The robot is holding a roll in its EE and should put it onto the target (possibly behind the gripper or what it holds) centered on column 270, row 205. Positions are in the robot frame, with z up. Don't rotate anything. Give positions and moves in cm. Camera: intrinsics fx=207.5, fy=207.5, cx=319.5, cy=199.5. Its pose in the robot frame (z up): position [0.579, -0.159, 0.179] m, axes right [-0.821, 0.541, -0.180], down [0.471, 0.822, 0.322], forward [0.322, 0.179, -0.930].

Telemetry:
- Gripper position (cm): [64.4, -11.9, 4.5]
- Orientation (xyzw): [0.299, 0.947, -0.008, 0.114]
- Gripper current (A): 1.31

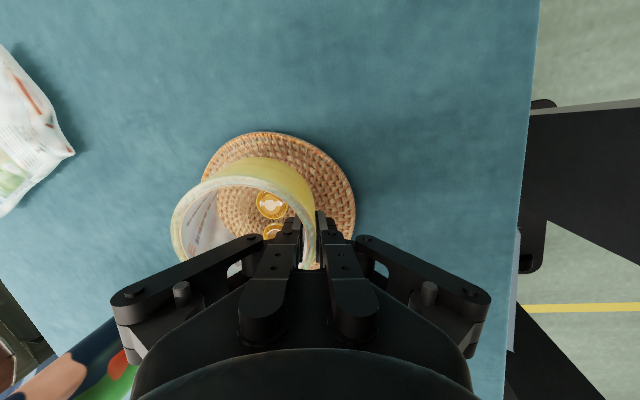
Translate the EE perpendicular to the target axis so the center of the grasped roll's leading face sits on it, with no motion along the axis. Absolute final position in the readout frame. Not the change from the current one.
[64.3, -11.7, 4.5]
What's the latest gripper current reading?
1.31 A
